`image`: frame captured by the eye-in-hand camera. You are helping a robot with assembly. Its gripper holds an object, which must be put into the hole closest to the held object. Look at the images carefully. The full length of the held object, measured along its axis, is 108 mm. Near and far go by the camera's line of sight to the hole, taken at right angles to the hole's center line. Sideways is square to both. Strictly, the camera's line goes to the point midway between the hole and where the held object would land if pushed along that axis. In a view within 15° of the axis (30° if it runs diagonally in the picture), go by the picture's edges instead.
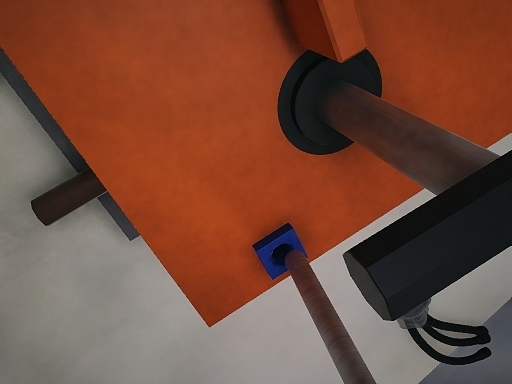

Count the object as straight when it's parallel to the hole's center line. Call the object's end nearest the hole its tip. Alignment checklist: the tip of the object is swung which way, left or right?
right
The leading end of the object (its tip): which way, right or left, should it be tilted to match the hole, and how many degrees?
Left, 7°
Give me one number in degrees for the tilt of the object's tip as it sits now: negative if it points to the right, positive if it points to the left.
-7°
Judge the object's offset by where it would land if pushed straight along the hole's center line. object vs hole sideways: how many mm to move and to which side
2.9 mm, left
